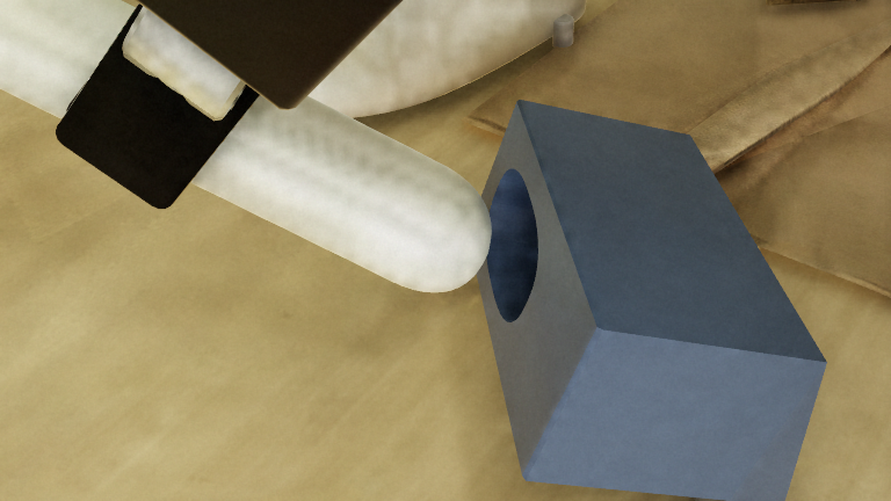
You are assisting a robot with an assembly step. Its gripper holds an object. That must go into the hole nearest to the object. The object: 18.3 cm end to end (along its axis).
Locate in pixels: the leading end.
(486, 254)
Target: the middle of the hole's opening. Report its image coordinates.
(510, 243)
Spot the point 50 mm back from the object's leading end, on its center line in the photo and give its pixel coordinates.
(236, 131)
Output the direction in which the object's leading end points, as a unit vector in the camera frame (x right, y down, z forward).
[0.89, 0.43, 0.16]
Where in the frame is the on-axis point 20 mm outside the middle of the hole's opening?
(406, 226)
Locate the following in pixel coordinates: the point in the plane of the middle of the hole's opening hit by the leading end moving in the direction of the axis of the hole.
(509, 258)
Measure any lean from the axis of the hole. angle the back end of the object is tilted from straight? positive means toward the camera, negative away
-6°
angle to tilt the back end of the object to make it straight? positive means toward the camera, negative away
+6°
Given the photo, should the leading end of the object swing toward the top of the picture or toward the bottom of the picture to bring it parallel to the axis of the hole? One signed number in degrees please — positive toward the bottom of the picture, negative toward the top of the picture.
-17
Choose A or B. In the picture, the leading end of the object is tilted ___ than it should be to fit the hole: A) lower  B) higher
A
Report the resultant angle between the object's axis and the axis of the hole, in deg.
18°
